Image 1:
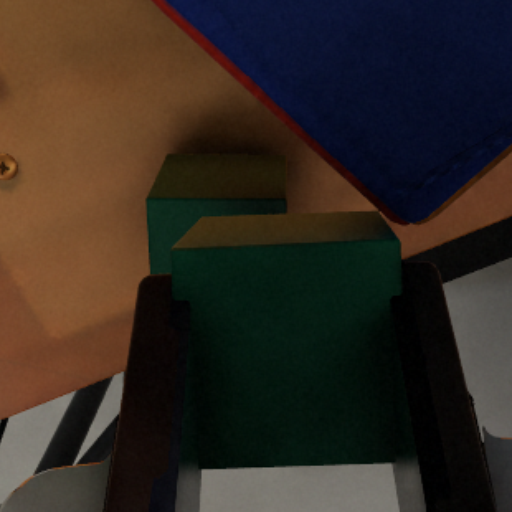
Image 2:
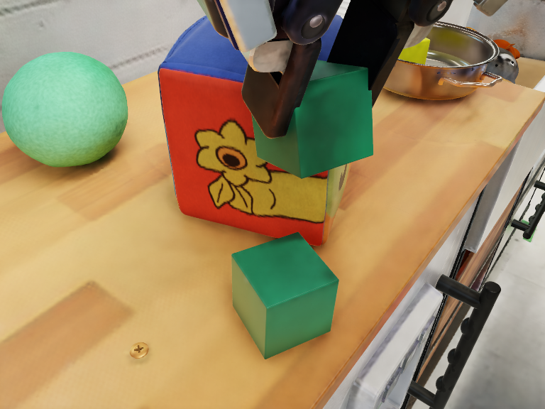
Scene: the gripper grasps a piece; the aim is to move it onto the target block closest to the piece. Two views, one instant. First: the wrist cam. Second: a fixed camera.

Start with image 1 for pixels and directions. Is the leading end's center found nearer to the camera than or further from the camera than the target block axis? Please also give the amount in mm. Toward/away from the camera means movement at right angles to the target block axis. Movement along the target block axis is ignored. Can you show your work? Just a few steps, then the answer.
Image 1: leading end at (293, 301), target block at (217, 262)
Image 2: leading end at (313, 156), target block at (284, 266)
Let g be the gap along the axis, d the offset away from image 1's camera, and s the offset to the right in image 1
s ≈ 14.7 mm
In image 1 it looks 4.0 mm out along the axis: 0.46 g + 0.89 d - 0.09 s = 4.0
In image 2 it looks 38.3 mm out along the axis: 0.71 g - 0.63 d + 0.31 s = 38.3
Solving: g = 36.2 mm, d = -12.7 mm
Answer: nearer, 12.7 mm

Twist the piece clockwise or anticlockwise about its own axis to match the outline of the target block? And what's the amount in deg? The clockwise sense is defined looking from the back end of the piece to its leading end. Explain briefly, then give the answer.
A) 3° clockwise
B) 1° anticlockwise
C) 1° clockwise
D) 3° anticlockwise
Across its leading end, its midline runs from (204, 304) to (382, 298)
Matched to the target block, that would run from (204, 300) to (382, 302)
So it's rolled about 3° anticlockwise
Answer: A

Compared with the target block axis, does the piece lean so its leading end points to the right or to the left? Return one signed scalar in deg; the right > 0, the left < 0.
3

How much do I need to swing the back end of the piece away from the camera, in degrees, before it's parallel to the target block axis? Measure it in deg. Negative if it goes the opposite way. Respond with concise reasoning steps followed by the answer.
If it were straight, the piece would be seen about 29° from end-on
It's seen about 14° from end-on
Its back end leans 29 - 14 = 15° nearer to the camera, so its leading end points further from the camera
Answer: 15
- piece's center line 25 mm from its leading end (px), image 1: (290, 346)
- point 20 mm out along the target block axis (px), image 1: (208, 310)
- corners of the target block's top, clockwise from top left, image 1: (144, 197), (287, 198), (286, 323), (151, 322)
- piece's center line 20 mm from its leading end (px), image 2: (308, 99)
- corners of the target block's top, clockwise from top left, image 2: (230, 253), (298, 230), (340, 279), (266, 308)
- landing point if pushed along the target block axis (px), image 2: (305, 235)
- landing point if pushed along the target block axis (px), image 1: (292, 214)

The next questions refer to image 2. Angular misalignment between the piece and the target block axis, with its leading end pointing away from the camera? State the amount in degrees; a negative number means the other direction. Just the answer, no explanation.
-13
